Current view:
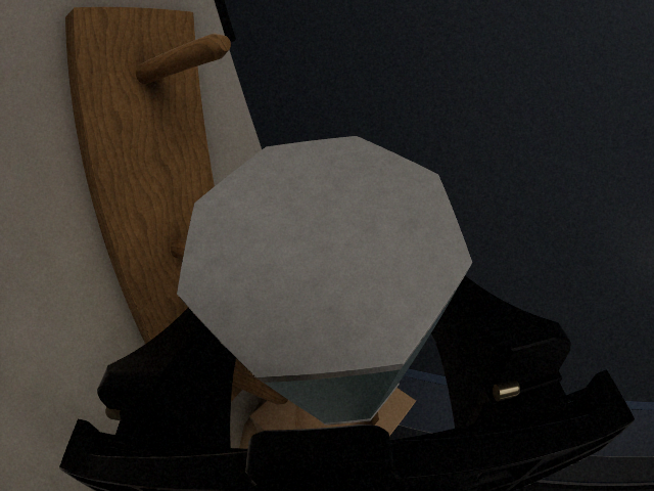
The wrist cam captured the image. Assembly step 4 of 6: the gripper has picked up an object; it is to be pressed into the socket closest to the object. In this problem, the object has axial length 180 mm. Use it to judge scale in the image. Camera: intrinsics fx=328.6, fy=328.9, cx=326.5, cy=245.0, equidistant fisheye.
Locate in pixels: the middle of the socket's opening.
[336, 407]
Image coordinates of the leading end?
[343, 372]
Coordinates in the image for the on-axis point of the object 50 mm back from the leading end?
[340, 356]
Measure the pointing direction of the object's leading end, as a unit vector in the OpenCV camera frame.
[0.08, 0.56, 0.82]
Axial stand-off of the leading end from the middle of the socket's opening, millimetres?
Can't tell exactly at this size: roughly 58 to 92 mm. A closer look would help.
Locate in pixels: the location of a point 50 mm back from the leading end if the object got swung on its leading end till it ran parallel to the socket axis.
[348, 338]
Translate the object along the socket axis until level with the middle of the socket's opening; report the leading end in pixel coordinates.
[336, 407]
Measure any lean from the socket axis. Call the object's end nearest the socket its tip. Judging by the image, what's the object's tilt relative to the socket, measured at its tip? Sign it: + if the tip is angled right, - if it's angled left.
4.1°
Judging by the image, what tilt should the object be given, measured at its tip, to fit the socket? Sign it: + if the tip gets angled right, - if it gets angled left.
-4.1°
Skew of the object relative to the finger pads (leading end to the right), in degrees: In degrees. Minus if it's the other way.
-0.6
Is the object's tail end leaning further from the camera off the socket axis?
No
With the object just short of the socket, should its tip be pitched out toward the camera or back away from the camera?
Out toward the camera
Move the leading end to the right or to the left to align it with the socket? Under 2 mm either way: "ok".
ok
